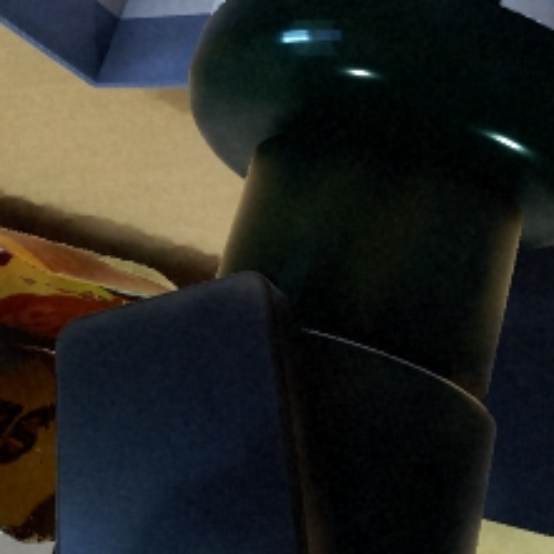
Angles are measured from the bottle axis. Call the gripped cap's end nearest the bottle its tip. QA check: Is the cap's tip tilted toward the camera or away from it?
The tip is tilted 3.6° away from the camera.
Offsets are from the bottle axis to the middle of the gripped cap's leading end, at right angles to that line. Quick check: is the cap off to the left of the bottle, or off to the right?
It's off to the left.
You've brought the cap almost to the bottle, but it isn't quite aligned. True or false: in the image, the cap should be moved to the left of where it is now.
False
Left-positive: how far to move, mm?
-2.8 mm
